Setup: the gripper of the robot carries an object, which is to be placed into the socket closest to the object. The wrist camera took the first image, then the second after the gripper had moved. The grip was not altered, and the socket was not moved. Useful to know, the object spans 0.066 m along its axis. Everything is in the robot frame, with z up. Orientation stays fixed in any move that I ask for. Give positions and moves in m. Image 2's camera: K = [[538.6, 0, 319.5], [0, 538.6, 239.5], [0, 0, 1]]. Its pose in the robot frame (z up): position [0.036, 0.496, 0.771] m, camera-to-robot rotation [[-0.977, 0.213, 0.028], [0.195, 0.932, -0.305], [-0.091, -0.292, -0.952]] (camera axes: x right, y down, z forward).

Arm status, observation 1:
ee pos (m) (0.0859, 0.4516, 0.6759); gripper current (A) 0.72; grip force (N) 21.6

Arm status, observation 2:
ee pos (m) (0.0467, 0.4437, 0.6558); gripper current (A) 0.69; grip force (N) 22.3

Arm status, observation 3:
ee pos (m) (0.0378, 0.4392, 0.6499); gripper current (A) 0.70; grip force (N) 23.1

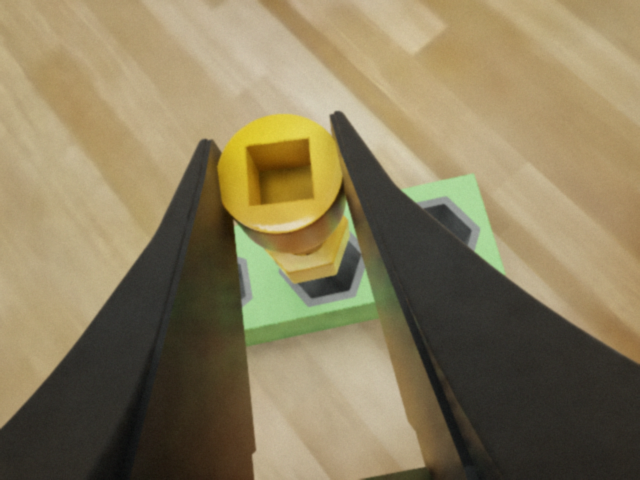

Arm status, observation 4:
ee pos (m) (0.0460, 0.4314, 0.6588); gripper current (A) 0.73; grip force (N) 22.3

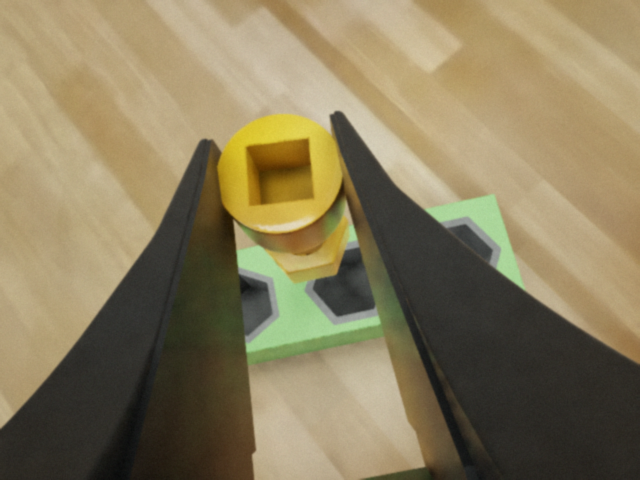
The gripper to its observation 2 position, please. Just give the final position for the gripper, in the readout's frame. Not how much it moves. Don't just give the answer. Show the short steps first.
Now at (0.0460, 0.4314, 0.6588)
Move by (0.0007, 0.0123, -0.0030)
x: 0.0460 + 0.0007 = 0.0467
y: 0.4314 + 0.0123 = 0.4437
z: 0.6588 - 0.0030 = 0.6558
So: (0.0467, 0.4437, 0.6558)
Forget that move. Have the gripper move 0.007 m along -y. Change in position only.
(0.0000, -0.0070, 0.0000)
